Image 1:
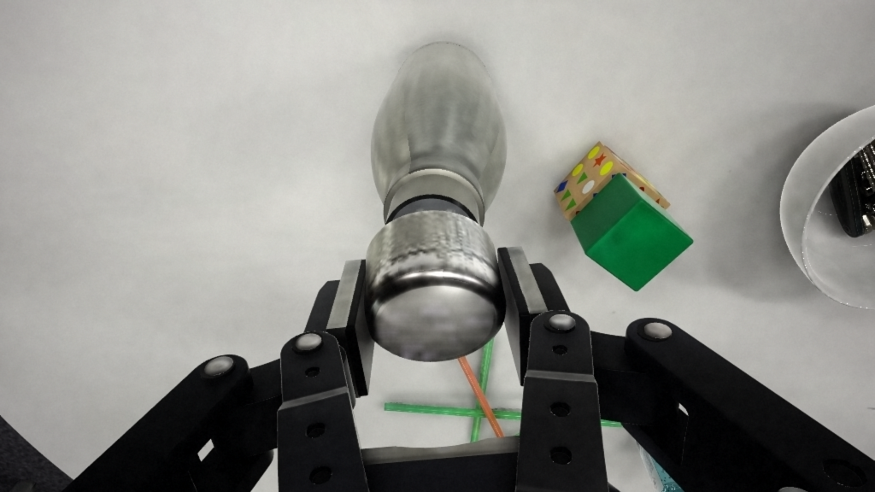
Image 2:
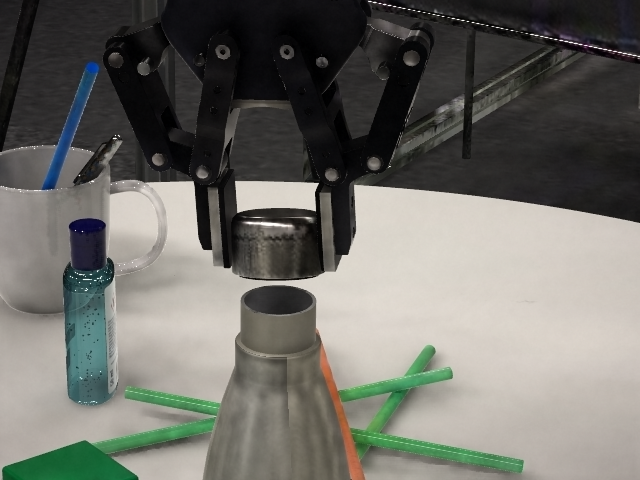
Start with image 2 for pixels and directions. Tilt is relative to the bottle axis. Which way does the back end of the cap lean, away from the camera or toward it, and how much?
Away from the camera, 15 degrees.

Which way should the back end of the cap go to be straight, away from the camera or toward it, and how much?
Toward the camera, 15 degrees.
